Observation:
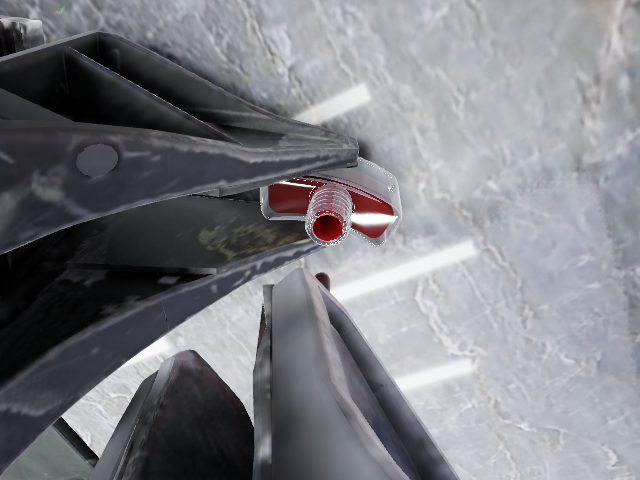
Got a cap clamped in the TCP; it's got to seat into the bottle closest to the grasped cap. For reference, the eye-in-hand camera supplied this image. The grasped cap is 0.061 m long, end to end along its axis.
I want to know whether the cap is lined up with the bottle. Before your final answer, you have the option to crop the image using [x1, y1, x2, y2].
[280, 200, 390, 310]
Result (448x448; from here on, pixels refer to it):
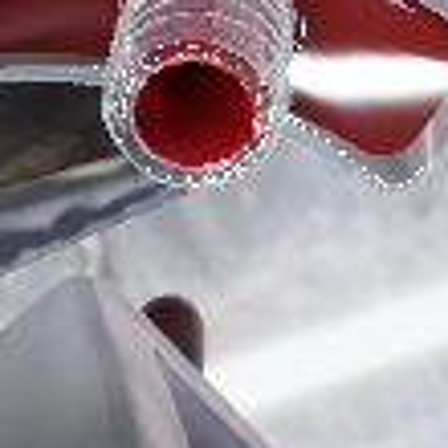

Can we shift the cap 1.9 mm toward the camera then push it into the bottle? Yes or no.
No. Swing the cap's tail end 5 degrees left, pivoting on its leading end. Then make that move, and guide it straight in.
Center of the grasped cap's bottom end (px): [169, 318]
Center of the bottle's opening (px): [193, 115]
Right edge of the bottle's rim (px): [252, 123]
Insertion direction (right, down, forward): [0.07, -0.47, 0.88]
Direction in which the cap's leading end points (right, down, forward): [-0.02, -0.46, 0.89]
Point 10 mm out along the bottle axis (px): [183, 192]
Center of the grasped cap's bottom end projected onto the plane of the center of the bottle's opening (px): [192, 143]
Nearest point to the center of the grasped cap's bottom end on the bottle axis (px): [170, 287]
